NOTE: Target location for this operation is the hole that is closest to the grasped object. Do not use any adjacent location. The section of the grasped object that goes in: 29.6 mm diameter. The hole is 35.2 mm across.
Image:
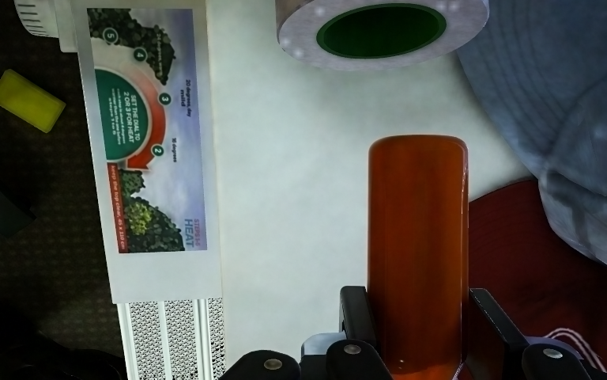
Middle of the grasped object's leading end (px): (417, 138)
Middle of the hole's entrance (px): (380, 34)
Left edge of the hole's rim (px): (323, 41)
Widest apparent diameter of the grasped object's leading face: 92 px
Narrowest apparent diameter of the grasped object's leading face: 9 px
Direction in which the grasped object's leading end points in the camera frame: [0.01, -1.00, 0.00]
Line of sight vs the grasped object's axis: 84°
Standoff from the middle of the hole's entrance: 32 mm
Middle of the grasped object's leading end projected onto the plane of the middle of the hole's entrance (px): (409, 35)
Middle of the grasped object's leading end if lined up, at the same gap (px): (387, 138)
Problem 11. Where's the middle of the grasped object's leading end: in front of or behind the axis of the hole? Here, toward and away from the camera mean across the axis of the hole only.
Behind
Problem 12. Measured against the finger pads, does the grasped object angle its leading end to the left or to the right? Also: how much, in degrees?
Left, 1°
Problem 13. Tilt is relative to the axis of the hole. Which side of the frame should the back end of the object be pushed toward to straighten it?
Right
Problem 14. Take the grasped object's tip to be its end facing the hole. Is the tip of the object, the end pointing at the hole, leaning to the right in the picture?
Yes
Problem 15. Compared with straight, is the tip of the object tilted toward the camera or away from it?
The tip is tilted 7° toward the camera.
